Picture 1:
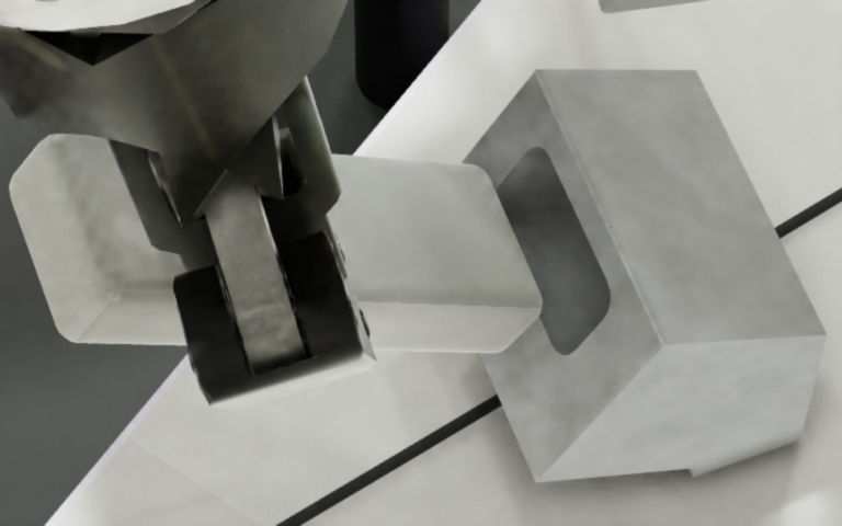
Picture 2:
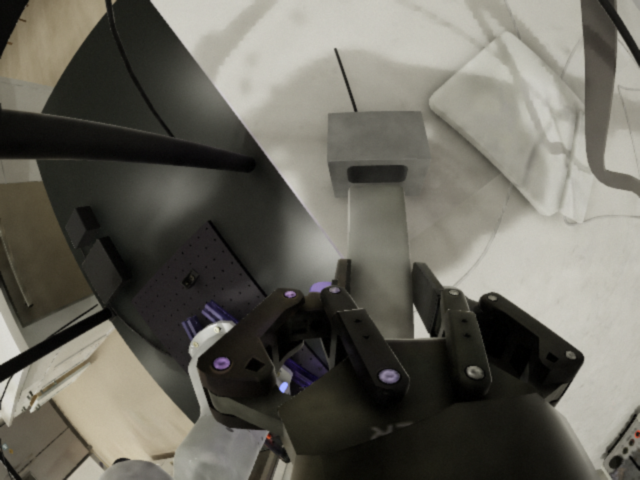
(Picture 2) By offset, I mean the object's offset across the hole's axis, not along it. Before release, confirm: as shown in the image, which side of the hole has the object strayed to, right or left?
Left
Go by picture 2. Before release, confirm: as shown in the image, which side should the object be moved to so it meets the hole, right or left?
Right
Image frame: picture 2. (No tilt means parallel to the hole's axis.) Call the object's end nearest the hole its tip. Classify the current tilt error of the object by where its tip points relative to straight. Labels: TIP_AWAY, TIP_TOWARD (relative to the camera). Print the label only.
TIP_AWAY
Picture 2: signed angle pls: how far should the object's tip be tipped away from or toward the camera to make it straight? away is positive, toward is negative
-6.1°
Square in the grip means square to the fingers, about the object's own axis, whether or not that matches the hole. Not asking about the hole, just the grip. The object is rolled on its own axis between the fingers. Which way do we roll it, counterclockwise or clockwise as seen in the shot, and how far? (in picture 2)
Clockwise, 6.9°
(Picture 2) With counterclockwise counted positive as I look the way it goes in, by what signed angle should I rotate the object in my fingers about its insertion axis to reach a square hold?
-6.9°
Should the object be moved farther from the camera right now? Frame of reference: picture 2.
No
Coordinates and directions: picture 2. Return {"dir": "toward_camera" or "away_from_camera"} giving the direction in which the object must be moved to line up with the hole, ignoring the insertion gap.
{"dir": "toward_camera"}
